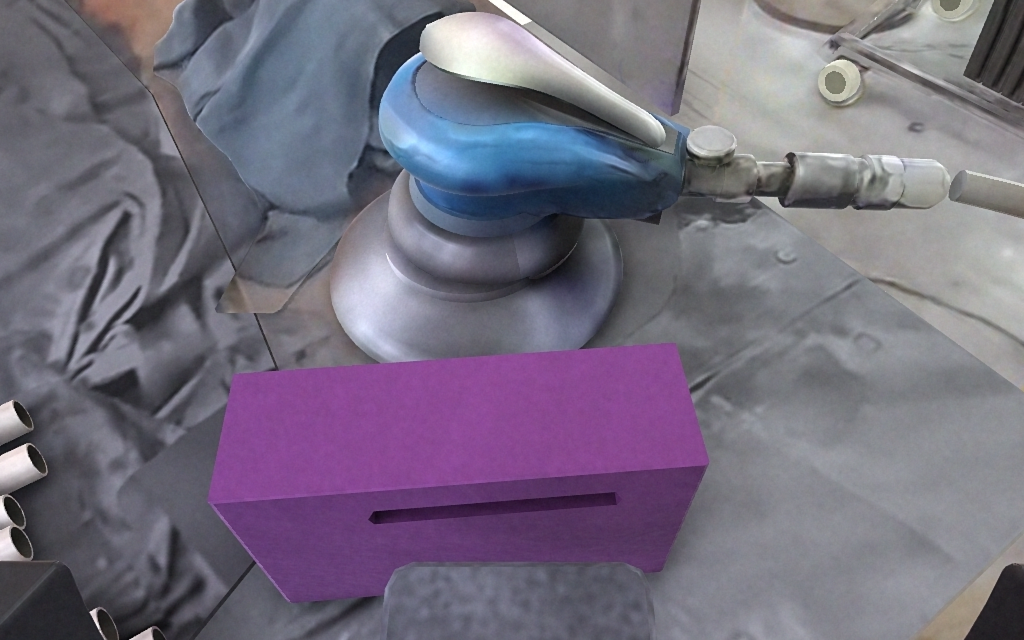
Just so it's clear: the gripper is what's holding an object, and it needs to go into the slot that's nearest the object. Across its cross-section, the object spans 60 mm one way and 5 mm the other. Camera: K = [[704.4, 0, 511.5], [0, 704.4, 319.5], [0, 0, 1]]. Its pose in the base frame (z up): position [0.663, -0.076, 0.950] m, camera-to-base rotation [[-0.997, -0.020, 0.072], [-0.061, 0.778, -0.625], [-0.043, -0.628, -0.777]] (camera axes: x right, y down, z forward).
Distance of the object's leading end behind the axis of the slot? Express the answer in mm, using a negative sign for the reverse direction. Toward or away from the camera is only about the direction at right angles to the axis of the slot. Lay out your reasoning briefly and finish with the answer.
Leading end at (518,561), slot at (496,508)
Gap along the axis ≈ 14.3 mm
Pushed straight in, it lands at (513,503)
Its miss has a component of 3.3 px toward the viewer
Scale that way ≈ 1.75 px/mm
Offset = 3.3 / 1.75 = 1.9 mm
So: -1.9
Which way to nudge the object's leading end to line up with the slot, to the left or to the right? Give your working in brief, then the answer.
Leading end at (518,561), slot at (496,508)
Gap along the axis ≈ 14.3 mm
Pushed straight in, it lands at (513,503)
Its miss has a component of 17.3 px to the right
Scale that way ≈ 4.11 px/mm
Offset = 17.3 / 4.11 = 4.2 mm
So: Left
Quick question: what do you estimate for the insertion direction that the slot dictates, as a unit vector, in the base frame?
[0.14, -0.99, 0.00]
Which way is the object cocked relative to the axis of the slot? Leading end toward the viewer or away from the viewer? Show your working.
If it were straight, the object would be seen about 70° from end-on
It's seen about 73° from end-on
Its tail end leans 73 - 70 = 3° away from the viewer, so its leading end points toward the viewer
So: Toward
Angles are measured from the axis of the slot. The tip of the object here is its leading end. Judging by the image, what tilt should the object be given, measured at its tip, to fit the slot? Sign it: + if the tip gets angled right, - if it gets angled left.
-5°
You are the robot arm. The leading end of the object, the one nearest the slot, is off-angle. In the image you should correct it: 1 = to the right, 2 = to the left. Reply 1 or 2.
2
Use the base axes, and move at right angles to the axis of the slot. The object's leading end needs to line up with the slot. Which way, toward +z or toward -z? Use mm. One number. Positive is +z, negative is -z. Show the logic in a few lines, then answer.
Move to the right ≈ -4.2 mm, along [-0.99, -0.14, -0.02]
Move away from the viewer ≈ 1.9 mm, along [0.02, 0.00, -1.00]
z: -4.2 × -0.02 + 1.9 × -1.0 = -1.8 mm
So: -1.8
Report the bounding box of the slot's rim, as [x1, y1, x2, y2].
[364, 491, 623, 524]
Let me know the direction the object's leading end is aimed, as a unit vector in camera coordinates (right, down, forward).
[0.00, -0.81, 0.58]
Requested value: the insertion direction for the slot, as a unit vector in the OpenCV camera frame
[-0.08, -0.77, 0.63]
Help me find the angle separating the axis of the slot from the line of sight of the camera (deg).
66
